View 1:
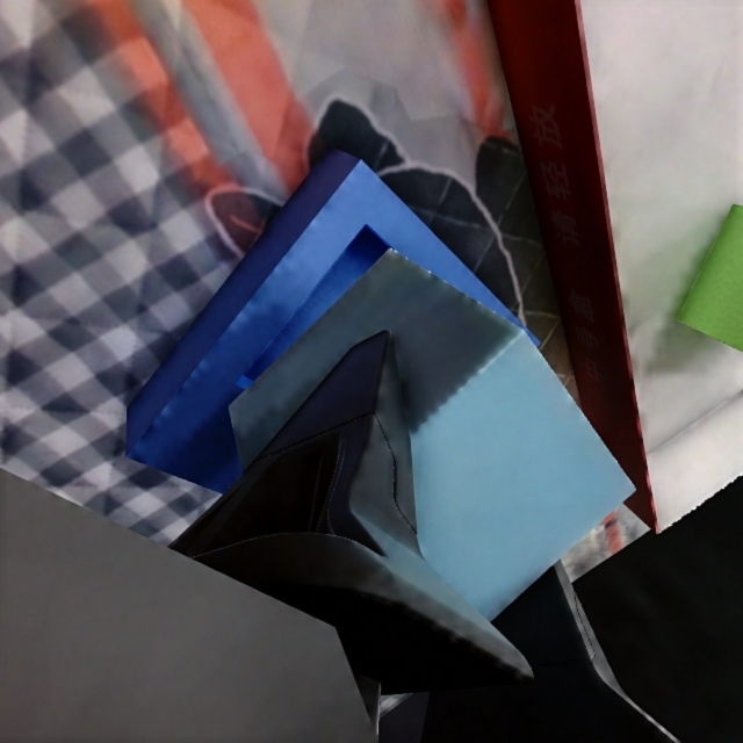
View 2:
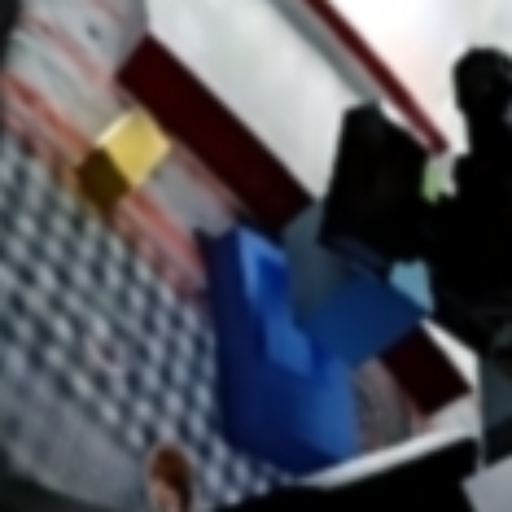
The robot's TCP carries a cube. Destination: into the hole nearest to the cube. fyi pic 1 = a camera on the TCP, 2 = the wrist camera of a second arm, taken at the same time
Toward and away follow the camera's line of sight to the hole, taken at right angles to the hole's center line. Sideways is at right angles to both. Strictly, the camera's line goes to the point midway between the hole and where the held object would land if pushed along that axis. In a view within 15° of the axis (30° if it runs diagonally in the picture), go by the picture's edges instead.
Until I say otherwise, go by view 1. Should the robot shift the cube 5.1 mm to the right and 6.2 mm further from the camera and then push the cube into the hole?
No. Swing the cube's back end 4° further from the camera, pivoting on its leading end. Twist it 7° anticlockwise, as seen from its back end. Then make that move, and push it straight in.

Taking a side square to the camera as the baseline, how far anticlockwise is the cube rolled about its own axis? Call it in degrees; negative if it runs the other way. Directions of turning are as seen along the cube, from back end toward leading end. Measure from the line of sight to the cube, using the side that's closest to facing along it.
8

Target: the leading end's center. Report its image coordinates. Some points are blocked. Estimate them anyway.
(374, 390)

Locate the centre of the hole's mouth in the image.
(368, 355)

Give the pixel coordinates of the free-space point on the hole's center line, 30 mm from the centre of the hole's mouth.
(405, 401)

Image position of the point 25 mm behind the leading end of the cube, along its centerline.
(408, 435)

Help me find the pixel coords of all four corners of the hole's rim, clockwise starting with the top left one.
(365, 222), (482, 330), (370, 456), (235, 384)

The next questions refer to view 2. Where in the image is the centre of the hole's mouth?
(293, 320)

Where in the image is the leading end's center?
(319, 300)

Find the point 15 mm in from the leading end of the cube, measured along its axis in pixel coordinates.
(338, 285)

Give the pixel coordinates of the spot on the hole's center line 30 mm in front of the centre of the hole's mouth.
(332, 294)

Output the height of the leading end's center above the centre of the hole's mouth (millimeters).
24.9

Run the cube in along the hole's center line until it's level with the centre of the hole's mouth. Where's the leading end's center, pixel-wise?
(287, 321)

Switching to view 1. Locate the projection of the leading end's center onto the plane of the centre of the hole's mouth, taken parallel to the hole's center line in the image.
(347, 352)
